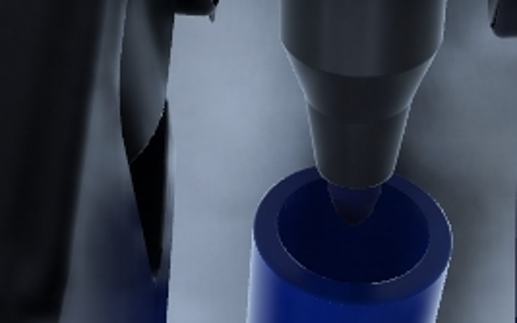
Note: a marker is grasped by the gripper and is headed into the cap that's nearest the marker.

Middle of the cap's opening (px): (353, 227)
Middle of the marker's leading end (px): (353, 221)
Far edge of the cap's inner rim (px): (361, 176)
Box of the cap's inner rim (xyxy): [276, 175, 429, 284]
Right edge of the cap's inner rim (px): (430, 238)
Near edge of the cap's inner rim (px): (345, 283)
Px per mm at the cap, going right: 11.3
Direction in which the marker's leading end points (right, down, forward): [-0.03, 0.79, 0.61]
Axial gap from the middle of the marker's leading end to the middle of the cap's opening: 0 mm
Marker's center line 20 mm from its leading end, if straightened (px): (380, 40)
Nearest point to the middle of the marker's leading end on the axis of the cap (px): (353, 226)
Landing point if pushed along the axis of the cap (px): (353, 222)
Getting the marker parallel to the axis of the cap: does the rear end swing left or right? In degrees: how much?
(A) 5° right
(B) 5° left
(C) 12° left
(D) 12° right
A
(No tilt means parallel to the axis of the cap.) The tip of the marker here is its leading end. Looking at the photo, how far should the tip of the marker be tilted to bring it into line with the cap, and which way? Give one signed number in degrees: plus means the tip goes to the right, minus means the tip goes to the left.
-5°
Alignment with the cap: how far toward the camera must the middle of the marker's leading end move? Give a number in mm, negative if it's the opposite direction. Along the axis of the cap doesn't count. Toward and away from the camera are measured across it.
1
